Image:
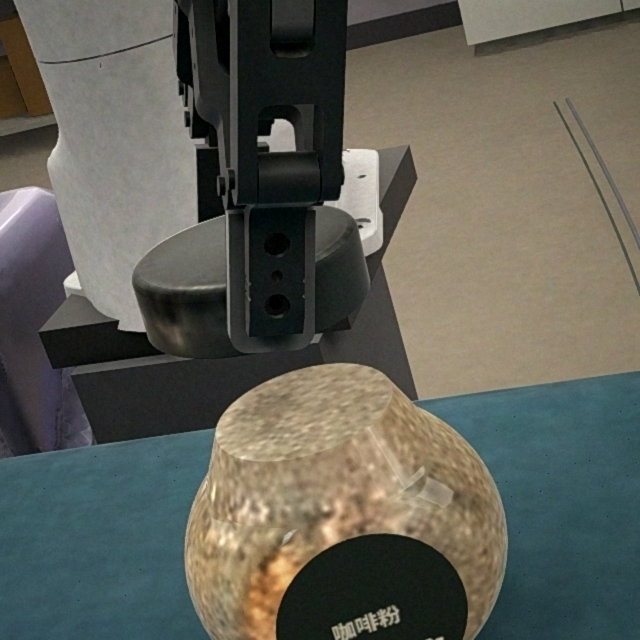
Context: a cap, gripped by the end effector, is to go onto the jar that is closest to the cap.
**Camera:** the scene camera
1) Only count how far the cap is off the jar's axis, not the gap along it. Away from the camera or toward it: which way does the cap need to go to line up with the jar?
toward

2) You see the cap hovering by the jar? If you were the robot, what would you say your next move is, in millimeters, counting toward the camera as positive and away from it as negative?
+4 mm

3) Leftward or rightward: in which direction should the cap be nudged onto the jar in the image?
Rightward

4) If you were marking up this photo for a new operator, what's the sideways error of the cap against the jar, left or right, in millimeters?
Left, 3 mm

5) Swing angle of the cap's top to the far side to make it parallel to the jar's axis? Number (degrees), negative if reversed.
-1

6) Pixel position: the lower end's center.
[258, 306]

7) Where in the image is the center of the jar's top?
[303, 409]

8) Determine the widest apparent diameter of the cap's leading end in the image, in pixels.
229 px

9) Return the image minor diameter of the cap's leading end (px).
84 px

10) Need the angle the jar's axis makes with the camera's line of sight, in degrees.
63°

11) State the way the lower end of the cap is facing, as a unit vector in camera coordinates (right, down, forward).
[0.21, 0.90, 0.39]

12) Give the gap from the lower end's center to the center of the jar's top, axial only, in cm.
3.4 cm

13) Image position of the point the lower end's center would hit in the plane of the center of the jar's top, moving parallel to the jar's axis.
[290, 407]
